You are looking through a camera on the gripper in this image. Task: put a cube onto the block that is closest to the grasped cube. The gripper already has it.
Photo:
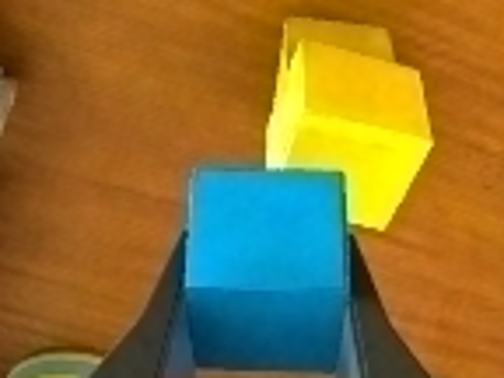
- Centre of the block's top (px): x=347, y=174
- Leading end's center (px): x=268, y=213
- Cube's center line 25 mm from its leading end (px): x=264, y=315
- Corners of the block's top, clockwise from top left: x=301, y=107, x=435, y=143, x=386, y=233, x=263, y=203
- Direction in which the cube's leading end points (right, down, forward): [0.08, -0.79, 0.61]
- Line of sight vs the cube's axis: 50°
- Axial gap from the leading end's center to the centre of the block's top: 20.0 mm
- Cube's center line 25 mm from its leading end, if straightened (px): x=263, y=307
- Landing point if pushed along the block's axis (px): x=270, y=151
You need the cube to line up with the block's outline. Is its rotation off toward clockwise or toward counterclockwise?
It's off toward counterclockwise.
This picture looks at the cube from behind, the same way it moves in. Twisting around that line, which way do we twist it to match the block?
Clockwise.
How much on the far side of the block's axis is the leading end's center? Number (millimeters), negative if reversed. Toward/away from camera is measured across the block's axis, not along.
-6.8
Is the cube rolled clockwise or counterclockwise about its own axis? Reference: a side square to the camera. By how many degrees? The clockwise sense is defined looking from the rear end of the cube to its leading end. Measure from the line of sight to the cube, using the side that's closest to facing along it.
0°
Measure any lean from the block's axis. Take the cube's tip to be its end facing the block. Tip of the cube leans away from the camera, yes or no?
No
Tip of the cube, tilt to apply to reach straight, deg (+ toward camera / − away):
-6°
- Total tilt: 6°
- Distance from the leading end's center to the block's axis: 18.3 mm
